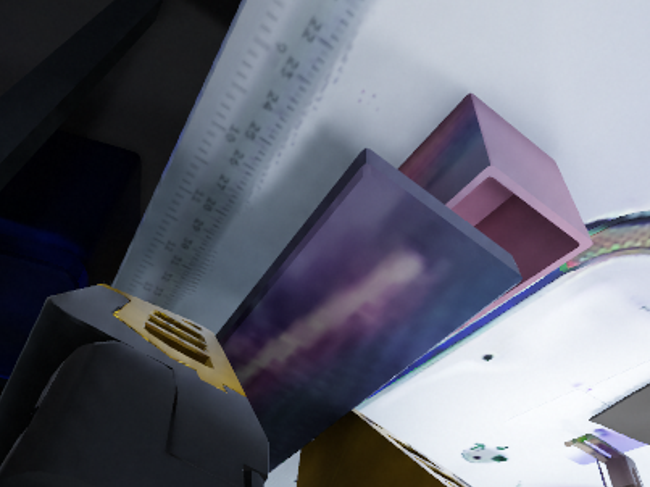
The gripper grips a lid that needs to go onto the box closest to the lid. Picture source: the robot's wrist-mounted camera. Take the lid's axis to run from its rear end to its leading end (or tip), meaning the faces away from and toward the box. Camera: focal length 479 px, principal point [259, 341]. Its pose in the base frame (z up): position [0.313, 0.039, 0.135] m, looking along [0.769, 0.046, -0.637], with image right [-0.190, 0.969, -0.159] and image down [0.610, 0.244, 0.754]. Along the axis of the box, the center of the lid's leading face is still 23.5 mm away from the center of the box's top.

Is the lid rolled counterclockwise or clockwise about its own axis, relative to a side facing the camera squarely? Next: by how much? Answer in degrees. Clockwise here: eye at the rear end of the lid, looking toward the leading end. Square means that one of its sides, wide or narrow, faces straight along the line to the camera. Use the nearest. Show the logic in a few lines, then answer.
Across its leading end, its midline runs from [228, 318] to [351, 389]
Square to the camera, that would run from [219, 344] to [367, 367]
So it's rolled about 28° clockwise
So: Clockwise, 28 degrees
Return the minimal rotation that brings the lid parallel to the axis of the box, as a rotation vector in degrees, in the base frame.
[-1, 8, 0]
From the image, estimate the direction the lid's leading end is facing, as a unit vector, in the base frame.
[0.14, 0.02, -0.99]
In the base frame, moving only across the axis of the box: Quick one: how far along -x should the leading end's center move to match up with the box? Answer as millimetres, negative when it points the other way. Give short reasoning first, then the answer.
Move right ≈ 25.2 mm, along [-0.29, 0.96, 0.00]
Move to the far side ≈ 10.5 mm, along [0.96, 0.29, 0.00]
x: 25.2 × -0.29 + 10.5 × 0.96 = 2.8 mm
So: -2.8
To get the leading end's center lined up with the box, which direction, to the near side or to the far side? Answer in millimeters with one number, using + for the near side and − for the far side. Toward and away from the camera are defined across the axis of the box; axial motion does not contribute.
-10.5
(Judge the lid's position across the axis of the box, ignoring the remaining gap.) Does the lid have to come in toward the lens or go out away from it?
out
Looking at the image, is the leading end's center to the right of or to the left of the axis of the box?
Left
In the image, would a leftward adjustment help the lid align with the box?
No
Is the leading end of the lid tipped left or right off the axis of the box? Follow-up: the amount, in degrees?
Left, 1 degree
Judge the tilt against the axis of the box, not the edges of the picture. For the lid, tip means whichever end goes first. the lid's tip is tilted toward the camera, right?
no
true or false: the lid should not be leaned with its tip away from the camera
true
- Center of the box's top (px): [392, 320]
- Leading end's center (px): [292, 355]
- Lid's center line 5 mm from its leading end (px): [290, 370]
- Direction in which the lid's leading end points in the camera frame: [0.15, -0.66, 0.74]
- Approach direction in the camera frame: [0.16, -0.75, 0.64]
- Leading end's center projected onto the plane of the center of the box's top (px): [302, 290]
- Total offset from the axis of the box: 27.3 mm
